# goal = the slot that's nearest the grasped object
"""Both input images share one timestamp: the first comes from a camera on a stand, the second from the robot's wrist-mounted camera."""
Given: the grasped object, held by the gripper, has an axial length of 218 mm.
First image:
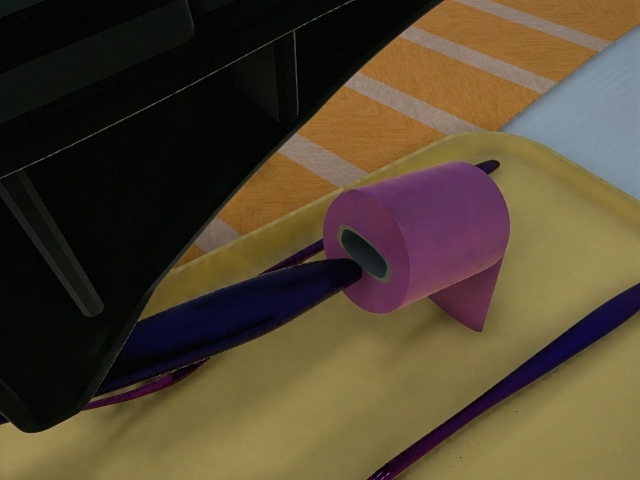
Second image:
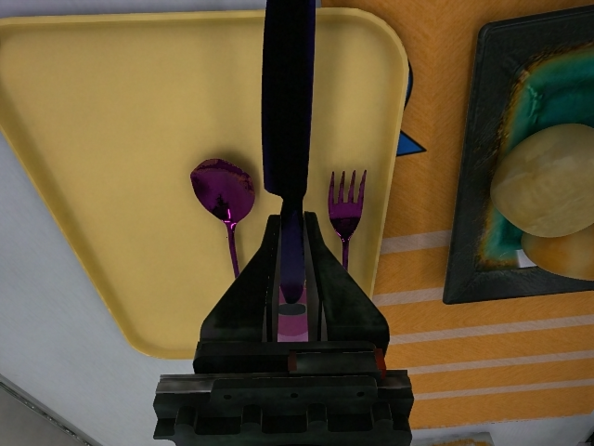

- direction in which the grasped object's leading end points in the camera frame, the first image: [0.80, -0.27, 0.54]
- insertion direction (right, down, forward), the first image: [0.77, -0.25, 0.58]
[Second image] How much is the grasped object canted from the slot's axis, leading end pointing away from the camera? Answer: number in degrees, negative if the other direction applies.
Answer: -2
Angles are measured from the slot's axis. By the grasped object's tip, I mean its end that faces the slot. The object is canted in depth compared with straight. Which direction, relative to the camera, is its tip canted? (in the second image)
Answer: Toward the camera
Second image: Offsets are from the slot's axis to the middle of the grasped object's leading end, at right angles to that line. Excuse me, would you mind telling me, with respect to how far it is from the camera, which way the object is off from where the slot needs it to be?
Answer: Too far from the camera
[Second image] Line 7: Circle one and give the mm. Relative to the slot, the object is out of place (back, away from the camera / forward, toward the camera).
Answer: Back, away from the camera, 5 mm
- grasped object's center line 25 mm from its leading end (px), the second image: (291, 284)
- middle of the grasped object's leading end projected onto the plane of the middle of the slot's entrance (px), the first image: (359, 266)
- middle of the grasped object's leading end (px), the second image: (291, 302)
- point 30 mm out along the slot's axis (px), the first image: (278, 284)
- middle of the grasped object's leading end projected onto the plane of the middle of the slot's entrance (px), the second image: (291, 302)
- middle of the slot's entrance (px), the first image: (363, 253)
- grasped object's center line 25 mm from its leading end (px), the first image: (287, 293)
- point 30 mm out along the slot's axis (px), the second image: (289, 289)
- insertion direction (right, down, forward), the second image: [0.02, 0.58, 0.81]
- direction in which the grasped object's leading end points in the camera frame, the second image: [-0.01, 0.61, 0.79]
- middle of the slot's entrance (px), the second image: (291, 309)
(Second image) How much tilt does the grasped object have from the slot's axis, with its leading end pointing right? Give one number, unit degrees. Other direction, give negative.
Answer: -2
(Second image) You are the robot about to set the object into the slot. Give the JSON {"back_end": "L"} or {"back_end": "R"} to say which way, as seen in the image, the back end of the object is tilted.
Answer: {"back_end": "R"}
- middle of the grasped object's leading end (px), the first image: (359, 266)
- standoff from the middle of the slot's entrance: 0 mm
